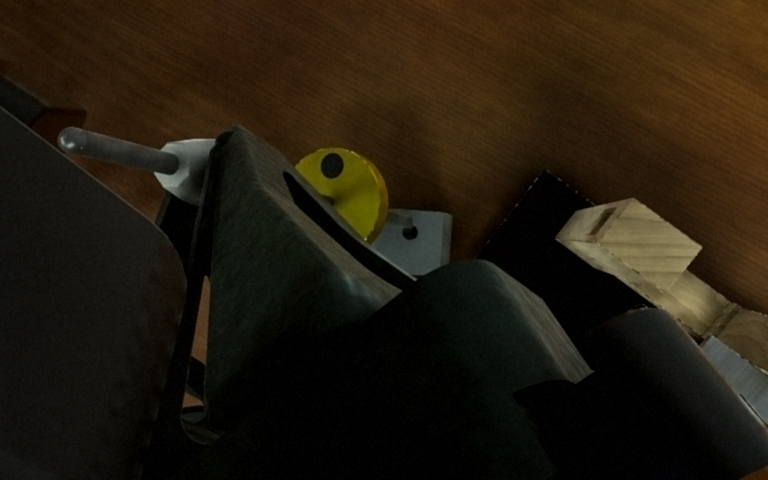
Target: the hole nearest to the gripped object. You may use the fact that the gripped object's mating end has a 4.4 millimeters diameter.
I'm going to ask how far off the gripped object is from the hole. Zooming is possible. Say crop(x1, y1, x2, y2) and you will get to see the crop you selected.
crop(350, 170, 450, 270)
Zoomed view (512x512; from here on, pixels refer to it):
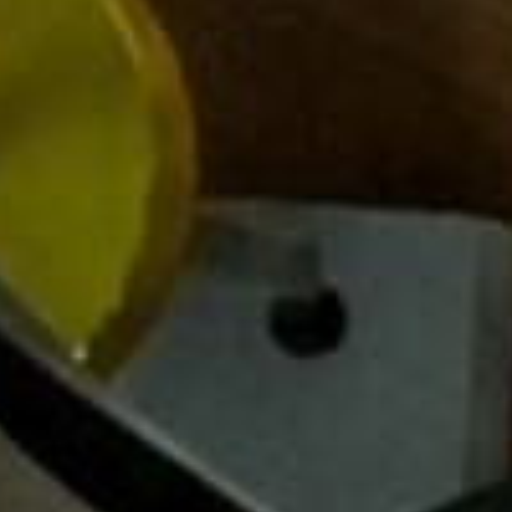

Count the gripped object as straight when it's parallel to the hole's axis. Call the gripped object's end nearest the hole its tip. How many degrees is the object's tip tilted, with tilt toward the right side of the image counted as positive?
13°

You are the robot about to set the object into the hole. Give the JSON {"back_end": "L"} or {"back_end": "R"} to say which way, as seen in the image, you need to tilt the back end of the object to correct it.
{"back_end": "R"}

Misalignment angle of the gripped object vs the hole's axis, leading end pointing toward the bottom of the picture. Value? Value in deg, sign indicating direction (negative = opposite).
+4

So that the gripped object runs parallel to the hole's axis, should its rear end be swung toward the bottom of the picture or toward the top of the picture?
down

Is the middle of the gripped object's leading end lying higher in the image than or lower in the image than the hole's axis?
higher
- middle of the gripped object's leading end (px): (311, 269)
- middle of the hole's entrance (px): (306, 319)
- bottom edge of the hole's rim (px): (306, 359)
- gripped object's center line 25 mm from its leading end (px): (174, 236)
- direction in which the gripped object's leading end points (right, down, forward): [0.38, 0.06, 0.92]
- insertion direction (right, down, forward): [0.16, -0.01, 0.99]

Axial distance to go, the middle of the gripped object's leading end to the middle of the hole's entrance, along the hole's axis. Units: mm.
Can't tell exactly from nearly end-on: probably 0 to 13 mm. A look from the side would help.
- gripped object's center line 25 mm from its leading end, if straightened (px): (263, 264)
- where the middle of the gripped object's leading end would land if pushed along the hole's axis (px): (314, 269)
